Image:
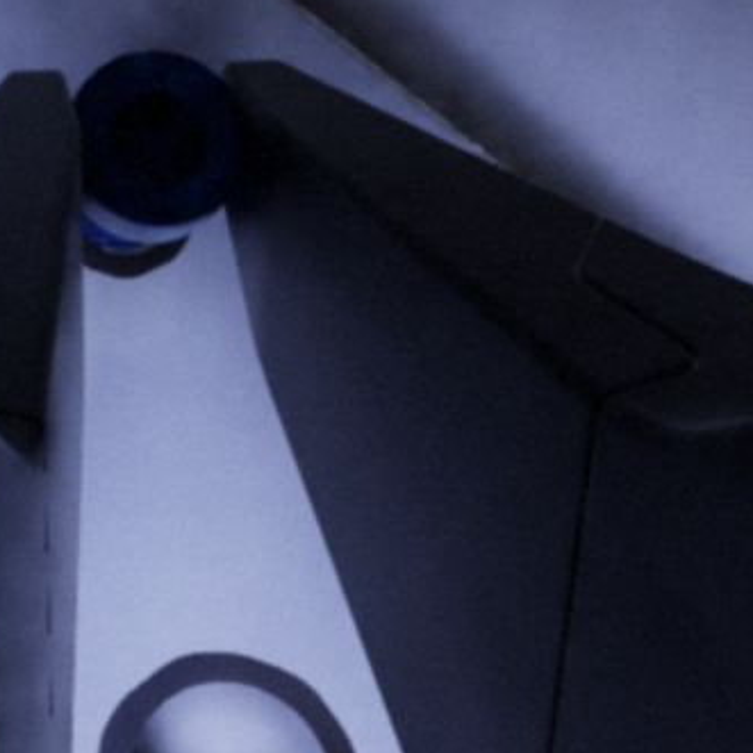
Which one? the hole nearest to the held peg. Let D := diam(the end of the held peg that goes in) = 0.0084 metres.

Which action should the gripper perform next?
Swing the held peg's back end 6 degrees to the left and 11 degrees toward the bottom of the picture, pivoting on its leading end. Then push it straight in.
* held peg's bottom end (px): (119, 204)
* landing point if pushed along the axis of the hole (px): (120, 203)
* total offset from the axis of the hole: 0.4 mm
